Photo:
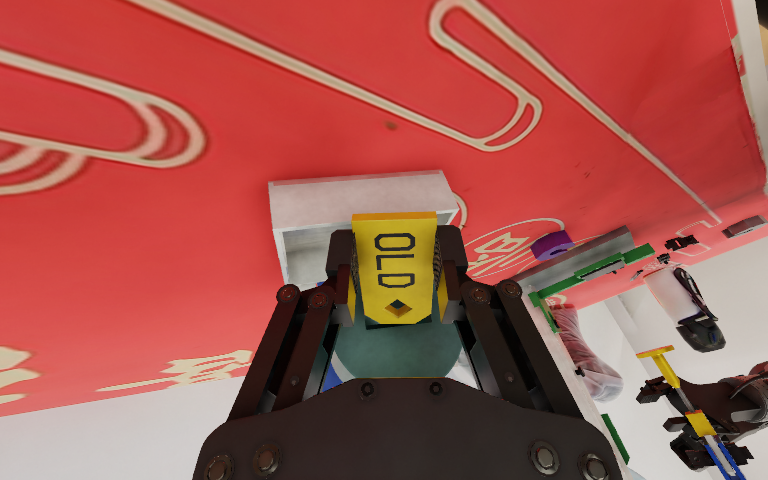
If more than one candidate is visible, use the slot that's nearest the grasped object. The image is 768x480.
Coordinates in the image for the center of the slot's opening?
[398, 317]

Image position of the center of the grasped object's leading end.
[398, 319]

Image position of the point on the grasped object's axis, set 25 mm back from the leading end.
[396, 282]

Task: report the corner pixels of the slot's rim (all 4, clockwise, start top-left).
[363, 311], [428, 305], [432, 322], [366, 330]

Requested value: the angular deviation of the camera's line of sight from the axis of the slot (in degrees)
20.3

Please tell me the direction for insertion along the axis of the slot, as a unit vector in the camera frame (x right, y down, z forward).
[-0.16, 0.50, 0.85]

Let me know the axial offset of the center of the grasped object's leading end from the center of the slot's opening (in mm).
8.6

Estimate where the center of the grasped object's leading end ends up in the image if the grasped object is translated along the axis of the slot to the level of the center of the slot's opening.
[394, 324]

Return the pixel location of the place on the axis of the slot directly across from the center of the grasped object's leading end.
[401, 311]

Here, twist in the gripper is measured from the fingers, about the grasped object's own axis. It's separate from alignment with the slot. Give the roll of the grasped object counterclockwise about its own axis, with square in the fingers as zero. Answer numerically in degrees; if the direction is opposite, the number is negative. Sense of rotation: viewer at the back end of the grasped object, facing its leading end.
-0.9

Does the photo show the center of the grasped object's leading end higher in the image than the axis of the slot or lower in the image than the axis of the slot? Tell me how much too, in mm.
3.8 mm lower

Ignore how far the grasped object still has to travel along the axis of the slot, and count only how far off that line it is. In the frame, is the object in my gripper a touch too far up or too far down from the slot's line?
down

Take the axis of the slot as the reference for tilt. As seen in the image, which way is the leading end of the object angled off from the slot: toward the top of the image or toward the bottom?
bottom

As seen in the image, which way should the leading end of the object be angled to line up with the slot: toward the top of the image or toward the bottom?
top

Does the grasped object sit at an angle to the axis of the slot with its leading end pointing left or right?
right

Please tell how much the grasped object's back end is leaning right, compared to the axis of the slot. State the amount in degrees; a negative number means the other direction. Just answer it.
-11.6

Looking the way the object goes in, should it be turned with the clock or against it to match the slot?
Against it

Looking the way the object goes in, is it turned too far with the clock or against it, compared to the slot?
With it
